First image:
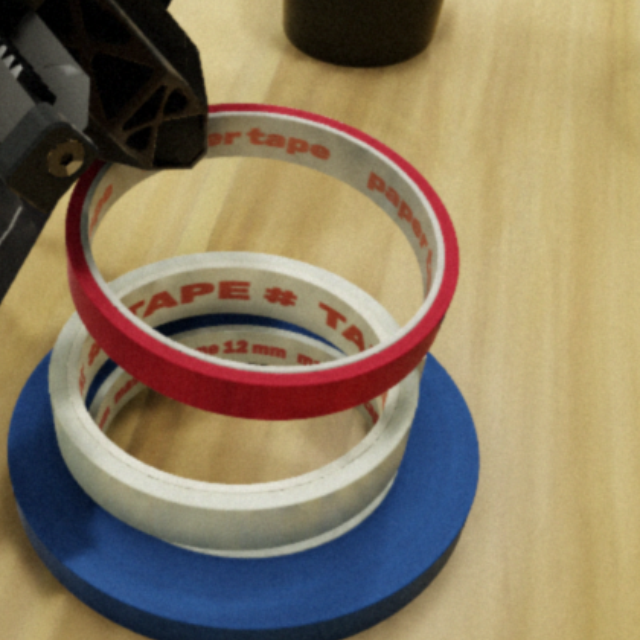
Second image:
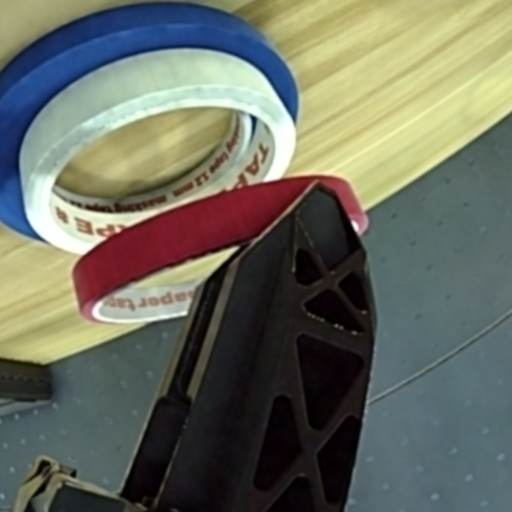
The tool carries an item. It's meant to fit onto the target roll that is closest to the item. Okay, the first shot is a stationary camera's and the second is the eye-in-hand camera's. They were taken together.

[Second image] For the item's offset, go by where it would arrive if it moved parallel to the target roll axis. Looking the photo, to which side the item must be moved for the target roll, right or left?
Left

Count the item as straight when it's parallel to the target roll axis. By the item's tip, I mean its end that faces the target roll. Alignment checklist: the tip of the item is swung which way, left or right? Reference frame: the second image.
right

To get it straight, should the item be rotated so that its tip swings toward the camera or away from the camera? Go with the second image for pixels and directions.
Away from the camera

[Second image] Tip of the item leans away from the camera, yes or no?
No
